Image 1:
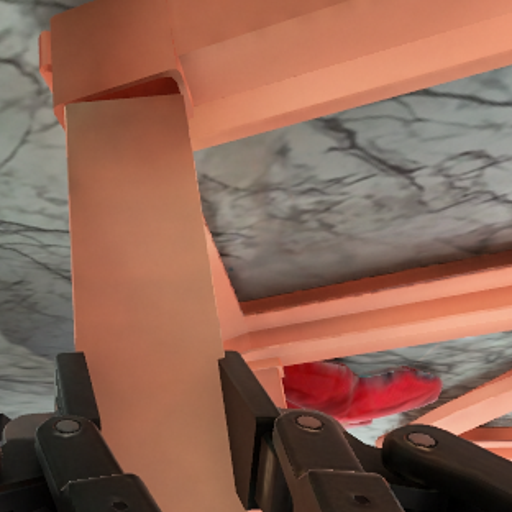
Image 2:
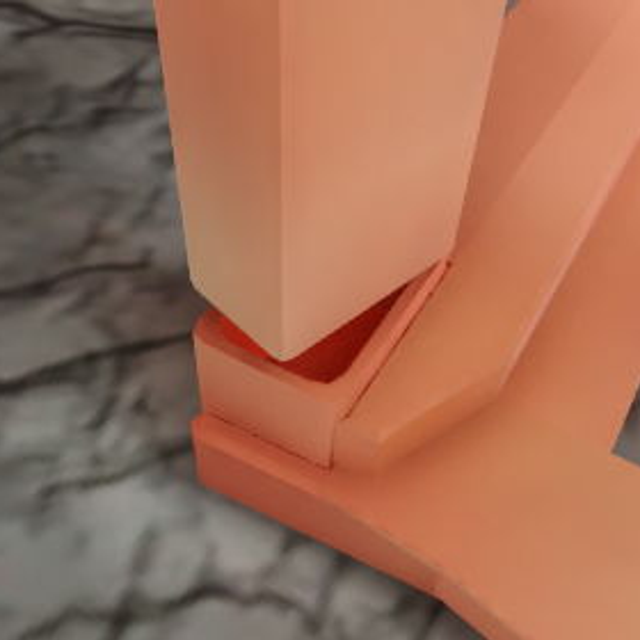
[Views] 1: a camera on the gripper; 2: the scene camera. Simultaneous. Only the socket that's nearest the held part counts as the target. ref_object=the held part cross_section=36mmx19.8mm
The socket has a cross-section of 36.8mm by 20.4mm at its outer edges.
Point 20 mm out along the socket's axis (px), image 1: [129, 163]
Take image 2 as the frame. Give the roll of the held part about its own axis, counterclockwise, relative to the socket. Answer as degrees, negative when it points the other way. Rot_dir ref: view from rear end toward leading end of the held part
-18
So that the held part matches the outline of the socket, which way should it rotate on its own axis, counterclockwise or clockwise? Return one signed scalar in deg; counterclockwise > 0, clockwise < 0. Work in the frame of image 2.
18
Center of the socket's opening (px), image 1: [124, 112]
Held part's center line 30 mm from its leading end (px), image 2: [339, 100]
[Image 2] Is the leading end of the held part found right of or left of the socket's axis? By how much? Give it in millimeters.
Left, 0.7 mm
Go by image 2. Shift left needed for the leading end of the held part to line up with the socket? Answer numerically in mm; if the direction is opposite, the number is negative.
-0.7
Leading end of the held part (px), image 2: [330, 263]
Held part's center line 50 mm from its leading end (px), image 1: [137, 259]
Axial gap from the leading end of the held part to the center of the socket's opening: 4.0 mm
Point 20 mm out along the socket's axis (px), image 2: [341, 186]
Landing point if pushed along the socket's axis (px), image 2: [328, 280]
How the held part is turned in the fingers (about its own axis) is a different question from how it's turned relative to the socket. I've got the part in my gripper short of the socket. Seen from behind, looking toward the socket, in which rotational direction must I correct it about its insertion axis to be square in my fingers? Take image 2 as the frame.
Clockwise
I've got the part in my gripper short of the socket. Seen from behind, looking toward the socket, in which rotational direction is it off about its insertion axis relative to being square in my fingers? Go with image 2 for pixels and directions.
Counter-clockwise
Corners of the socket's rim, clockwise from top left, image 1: [57, 109], [174, 72], [189, 116], [80, 147]
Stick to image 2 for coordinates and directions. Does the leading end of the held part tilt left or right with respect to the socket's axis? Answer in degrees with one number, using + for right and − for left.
1
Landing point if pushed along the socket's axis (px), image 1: [123, 111]
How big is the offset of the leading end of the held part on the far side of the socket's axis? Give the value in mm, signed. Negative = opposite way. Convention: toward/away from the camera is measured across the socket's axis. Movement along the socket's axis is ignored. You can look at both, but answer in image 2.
0.1
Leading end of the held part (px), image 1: [124, 121]
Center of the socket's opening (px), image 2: [333, 281]
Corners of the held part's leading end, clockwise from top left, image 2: [185, 279], [370, 177], [457, 248], [282, 365]
